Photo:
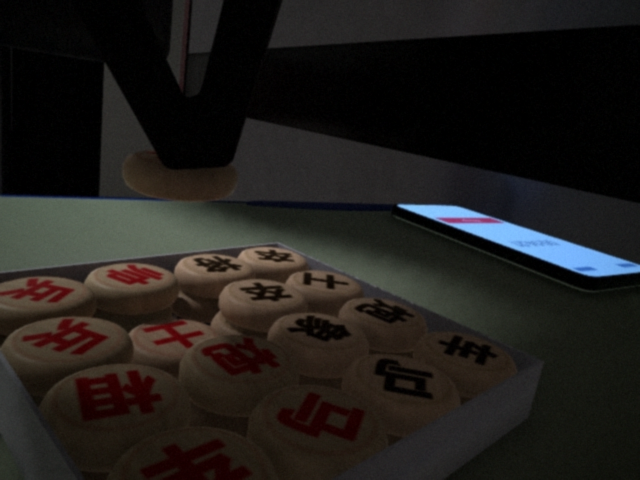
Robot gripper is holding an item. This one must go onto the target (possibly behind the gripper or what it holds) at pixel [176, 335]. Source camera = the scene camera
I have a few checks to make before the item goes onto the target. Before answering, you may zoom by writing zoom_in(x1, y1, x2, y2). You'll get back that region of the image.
zoom_in(0, 160, 300, 460)
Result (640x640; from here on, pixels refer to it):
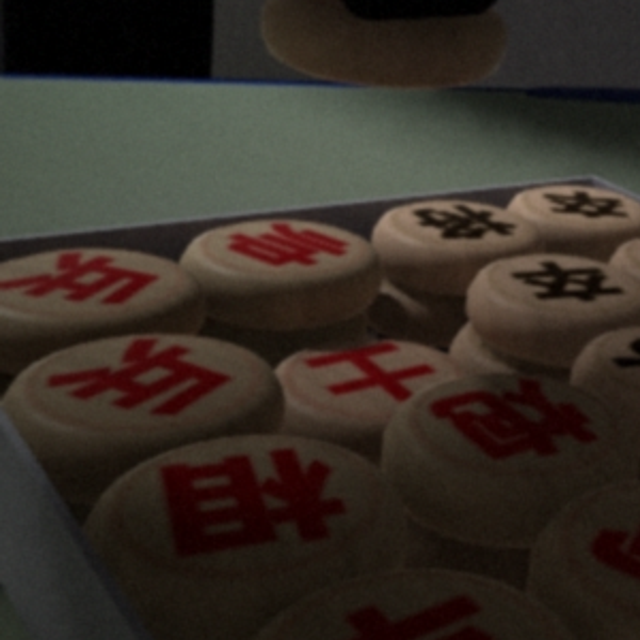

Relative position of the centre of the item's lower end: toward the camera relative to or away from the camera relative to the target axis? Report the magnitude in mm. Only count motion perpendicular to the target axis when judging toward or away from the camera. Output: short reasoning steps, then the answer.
Bottom at (385,66), target at (375,374)
Gap along the axis ≈ 39.6 mm
Pushed straight on, it lands at (361,382)
Its miss has a component of 8.6 px toward the camera
Scale that way ≈ 3.68 px/mm
Offset = 8.6 / 3.68 = 2.3 mm
Final answer: Toward, 2.3 mm

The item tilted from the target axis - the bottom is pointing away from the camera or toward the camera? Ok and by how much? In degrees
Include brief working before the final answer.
If it were straight, the item would be seen about 79° from end-on
It's seen about 78° from end-on
Its top leans 79 - 78 = 1° toward the camera, so its bottom points away from the camera
Final answer: Away, 1°

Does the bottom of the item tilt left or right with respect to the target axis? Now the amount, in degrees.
Right, 1°

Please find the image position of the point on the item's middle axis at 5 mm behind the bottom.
(388,23)

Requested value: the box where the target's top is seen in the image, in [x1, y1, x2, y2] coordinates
[270, 332, 476, 423]

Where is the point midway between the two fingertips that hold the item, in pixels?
(424,17)

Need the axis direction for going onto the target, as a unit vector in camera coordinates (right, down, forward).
[-0.14, 0.96, 0.25]
